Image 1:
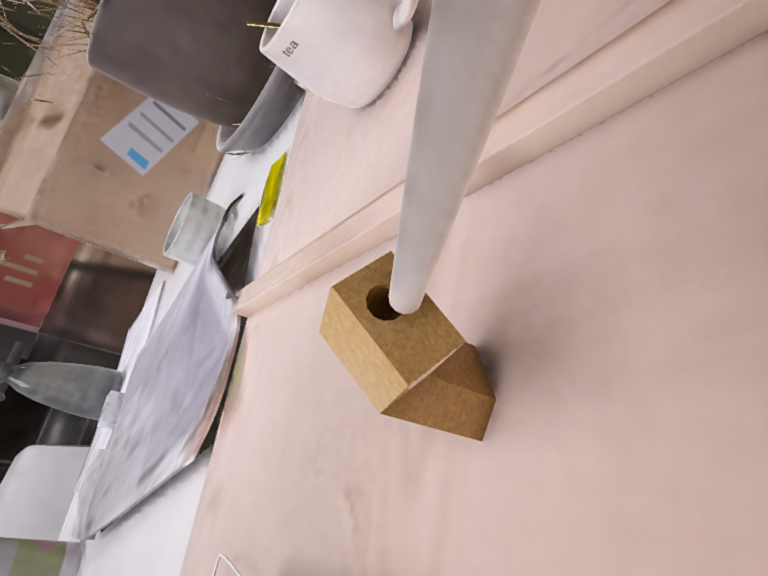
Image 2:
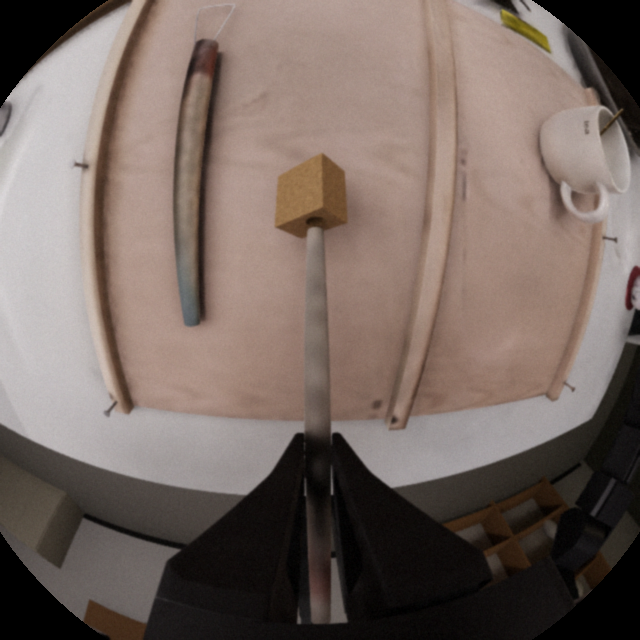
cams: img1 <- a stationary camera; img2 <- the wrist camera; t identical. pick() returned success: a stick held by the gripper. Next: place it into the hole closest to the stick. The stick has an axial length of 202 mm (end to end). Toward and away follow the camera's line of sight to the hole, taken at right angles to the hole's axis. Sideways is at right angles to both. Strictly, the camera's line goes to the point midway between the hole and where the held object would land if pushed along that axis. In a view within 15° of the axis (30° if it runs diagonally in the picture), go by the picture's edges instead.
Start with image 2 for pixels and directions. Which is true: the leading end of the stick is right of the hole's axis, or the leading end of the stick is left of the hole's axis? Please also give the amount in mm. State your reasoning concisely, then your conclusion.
Leading end at (315, 231), hole at (315, 221)
Gap along the axis ≈ 3.3 mm
Pushed straight in, it lands at (315, 225)
Its miss has a component of 0.3 px left
Scale that way ≈ 2.11 px/mm
Offset = 0.3 / 2.11 = 0.1 mm
Answer: 0.1 mm left
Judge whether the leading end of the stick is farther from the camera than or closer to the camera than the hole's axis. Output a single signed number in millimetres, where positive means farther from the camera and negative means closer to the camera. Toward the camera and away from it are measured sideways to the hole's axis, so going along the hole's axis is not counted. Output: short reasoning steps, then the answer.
Image 2: leading end at (315, 231), hole at (315, 221)
Image 1: leading end at (405, 298), hole at (385, 302)
Let g be the gap along the axis, d the offset away from image 2's camera, and s the offset to the right in image 2
s ≈ -0.2 mm
In image 2 it looks 4.8 mm out along the axis: 0.89 g + 0.46 d = 4.8
In image 1 it looks 3.8 mm across the axis (right is positive): 0.91 d - 0.42 s = 3.8
Solving: g = 3.3 mm, d = 4.1 mm
Answer: 4.1
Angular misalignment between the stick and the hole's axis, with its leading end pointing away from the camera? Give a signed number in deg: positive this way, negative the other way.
8
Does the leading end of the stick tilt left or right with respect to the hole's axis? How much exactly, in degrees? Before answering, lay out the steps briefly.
Leading end at (315, 231)
50 mm back along its center line: (316, 334)
If it were straight, that would be at (316, 336)
The difference has a component of 0.6 px right
At about 2.34 px/mm, that's 0.6 / 2.34 = 0.3 mm
Its back end leans asin(0.3 / 50) = 0° that way
Answer: 0 degrees
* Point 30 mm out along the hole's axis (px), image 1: (420, 237)
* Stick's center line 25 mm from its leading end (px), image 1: (420, 243)
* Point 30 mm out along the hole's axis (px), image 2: (316, 282)
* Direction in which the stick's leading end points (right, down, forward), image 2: [-0.01, -0.97, 0.25]
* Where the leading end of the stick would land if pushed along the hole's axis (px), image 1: (401, 304)
